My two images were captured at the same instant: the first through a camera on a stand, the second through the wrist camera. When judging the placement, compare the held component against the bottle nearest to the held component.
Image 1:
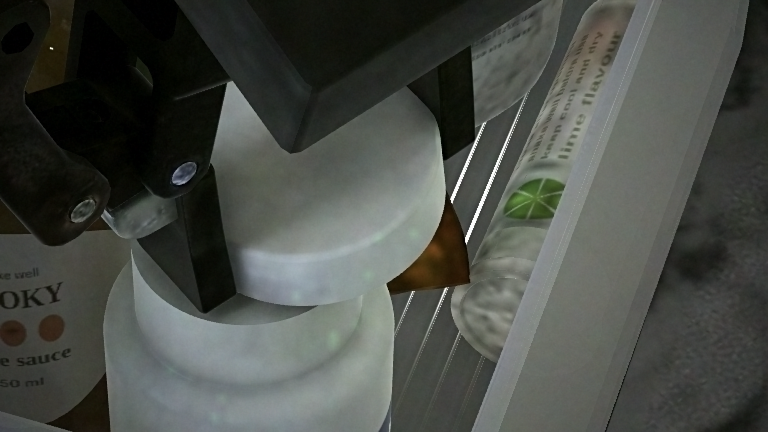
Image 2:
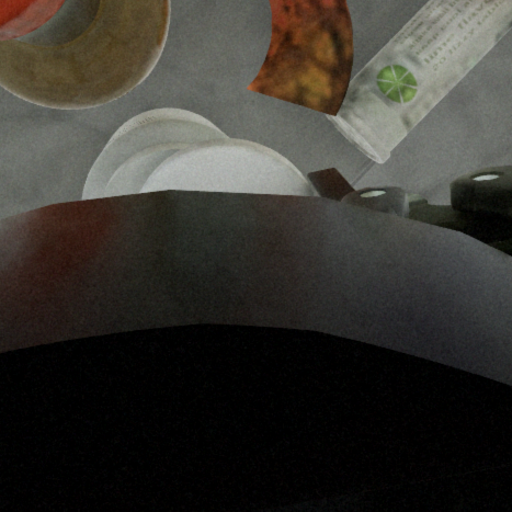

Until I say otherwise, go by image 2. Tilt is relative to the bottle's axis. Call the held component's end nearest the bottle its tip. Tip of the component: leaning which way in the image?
Right
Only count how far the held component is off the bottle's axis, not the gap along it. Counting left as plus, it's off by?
-12.3 mm
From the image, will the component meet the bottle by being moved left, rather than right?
Yes
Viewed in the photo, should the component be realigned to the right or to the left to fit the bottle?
Left
